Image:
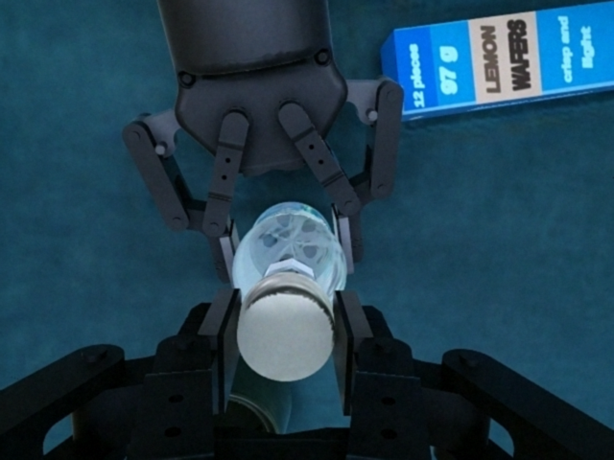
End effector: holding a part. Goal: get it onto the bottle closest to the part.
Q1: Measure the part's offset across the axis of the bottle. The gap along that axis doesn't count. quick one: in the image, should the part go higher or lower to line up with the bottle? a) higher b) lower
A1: b
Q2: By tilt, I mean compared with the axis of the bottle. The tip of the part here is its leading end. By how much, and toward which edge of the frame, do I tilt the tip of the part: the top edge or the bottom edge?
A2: 5.7° toward the bottom edge
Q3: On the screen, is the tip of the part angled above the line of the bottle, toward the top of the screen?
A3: Yes
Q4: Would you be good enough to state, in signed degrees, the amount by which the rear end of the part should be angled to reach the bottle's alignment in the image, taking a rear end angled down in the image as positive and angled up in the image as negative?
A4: -5.7°
